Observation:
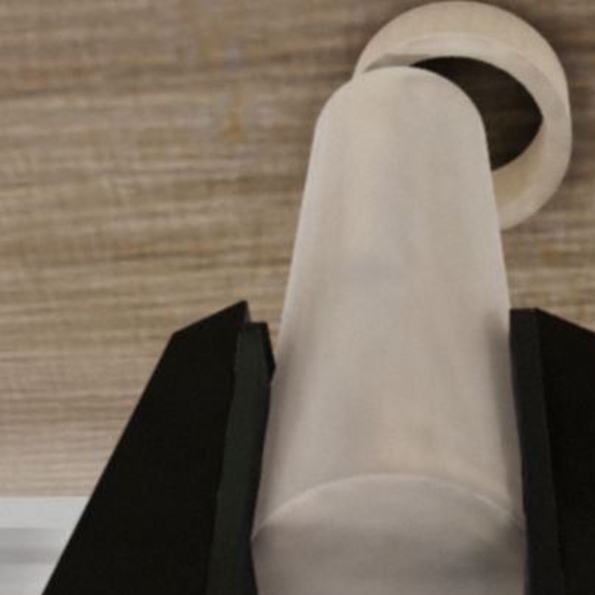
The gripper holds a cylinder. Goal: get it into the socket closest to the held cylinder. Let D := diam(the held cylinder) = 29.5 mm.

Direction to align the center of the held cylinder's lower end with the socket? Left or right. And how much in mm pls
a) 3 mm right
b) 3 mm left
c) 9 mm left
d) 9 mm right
d
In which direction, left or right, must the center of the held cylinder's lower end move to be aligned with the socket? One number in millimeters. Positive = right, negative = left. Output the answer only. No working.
9
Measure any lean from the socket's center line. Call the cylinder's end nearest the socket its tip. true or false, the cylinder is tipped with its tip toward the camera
false
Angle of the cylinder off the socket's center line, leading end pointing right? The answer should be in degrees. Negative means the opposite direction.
-5
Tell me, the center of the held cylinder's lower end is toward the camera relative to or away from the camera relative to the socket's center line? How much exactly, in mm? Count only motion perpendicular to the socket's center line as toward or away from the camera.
0 mm
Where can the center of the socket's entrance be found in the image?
(453, 141)
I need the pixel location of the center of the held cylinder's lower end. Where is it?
(399, 143)
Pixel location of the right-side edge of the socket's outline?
(545, 156)
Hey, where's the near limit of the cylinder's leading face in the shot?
(411, 65)
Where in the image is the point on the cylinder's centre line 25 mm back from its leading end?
(398, 220)
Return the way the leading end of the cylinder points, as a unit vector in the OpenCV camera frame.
[0.03, -0.42, 0.91]
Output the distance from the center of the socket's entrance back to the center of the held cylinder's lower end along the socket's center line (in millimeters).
5
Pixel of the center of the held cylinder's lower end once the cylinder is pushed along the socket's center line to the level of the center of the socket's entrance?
(402, 130)
